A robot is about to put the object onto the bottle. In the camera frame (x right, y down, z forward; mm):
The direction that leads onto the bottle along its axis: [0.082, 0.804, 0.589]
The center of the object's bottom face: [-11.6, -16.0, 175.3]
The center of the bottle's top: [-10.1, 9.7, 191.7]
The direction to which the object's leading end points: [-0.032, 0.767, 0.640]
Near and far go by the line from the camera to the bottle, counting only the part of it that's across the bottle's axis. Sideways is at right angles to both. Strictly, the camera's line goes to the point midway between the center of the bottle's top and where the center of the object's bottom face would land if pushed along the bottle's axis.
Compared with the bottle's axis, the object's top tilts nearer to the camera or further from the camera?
nearer
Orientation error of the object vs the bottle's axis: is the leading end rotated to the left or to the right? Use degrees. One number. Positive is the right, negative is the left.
-6.0
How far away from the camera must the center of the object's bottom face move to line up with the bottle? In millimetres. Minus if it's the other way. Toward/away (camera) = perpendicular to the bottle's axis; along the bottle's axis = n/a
-1.8
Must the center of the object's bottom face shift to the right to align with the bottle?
no
